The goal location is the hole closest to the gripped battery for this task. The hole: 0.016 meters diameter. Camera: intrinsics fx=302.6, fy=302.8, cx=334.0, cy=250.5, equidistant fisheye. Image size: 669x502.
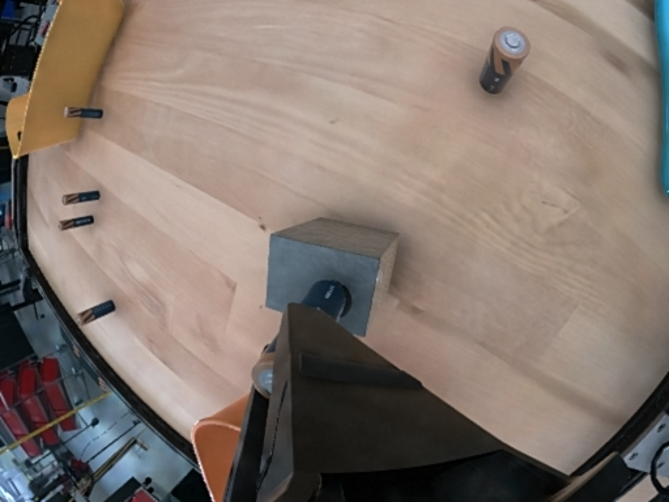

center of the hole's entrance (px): (332,299)
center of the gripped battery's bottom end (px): (327,296)
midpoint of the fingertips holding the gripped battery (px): (293,333)
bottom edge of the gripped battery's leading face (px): (328,313)
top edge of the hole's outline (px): (332,280)
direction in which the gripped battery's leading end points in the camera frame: [0.23, -0.30, 0.93]
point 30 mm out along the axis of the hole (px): (298,335)
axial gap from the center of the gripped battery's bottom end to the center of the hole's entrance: 3.6 mm
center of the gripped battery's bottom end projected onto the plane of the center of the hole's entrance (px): (330,293)
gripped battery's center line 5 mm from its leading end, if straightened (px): (322,301)
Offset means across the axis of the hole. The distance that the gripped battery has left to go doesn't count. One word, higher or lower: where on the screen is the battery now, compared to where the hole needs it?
higher
